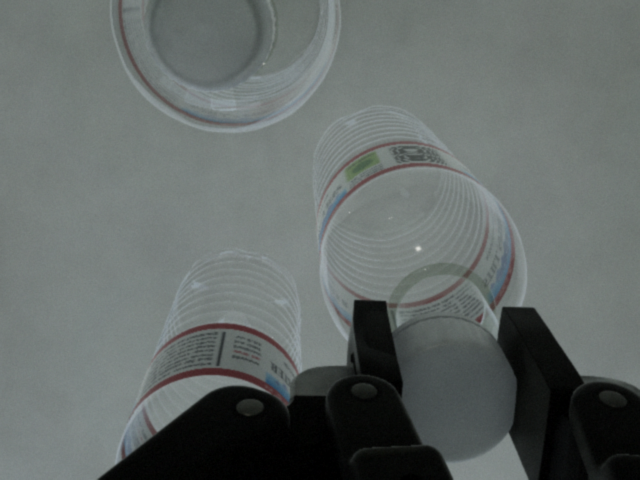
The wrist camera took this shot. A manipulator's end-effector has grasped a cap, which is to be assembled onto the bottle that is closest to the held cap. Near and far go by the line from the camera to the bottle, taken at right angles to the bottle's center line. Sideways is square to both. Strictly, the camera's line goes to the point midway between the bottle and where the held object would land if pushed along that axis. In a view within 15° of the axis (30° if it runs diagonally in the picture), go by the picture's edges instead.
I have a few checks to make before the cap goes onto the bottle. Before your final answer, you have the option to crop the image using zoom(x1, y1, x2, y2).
zoom(240, 110, 610, 480)
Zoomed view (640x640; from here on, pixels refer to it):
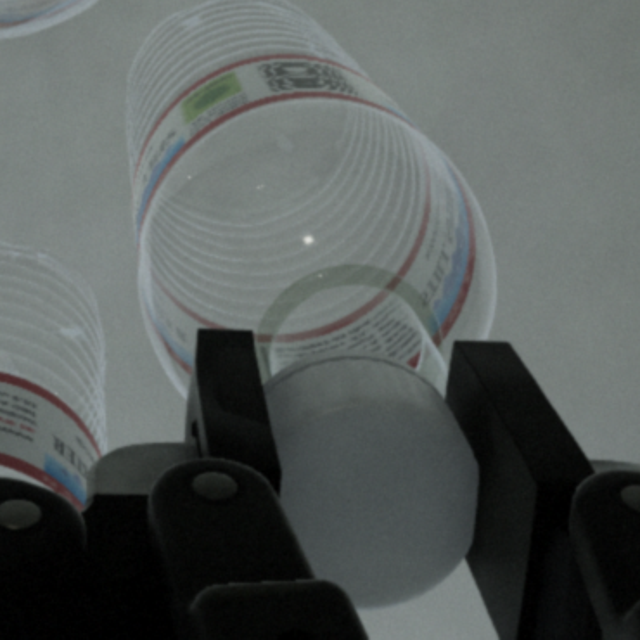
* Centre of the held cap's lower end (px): [344, 454]
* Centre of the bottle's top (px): [348, 356]
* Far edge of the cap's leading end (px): [384, 547]
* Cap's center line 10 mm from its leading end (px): [359, 491]
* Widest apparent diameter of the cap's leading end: 227 px
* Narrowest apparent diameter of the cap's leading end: 204 px
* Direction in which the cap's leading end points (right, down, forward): [-0.02, -0.27, 0.96]
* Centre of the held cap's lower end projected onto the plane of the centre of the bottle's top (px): [295, 326]
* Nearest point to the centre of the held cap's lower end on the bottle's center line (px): [409, 490]
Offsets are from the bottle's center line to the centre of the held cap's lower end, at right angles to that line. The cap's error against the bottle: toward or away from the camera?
Toward
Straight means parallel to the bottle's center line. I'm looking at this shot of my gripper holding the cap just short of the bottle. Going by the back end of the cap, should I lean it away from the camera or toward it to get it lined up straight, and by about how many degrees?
Away from the camera, 3°
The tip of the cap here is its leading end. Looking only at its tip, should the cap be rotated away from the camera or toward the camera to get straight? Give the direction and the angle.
Toward the camera, 3°
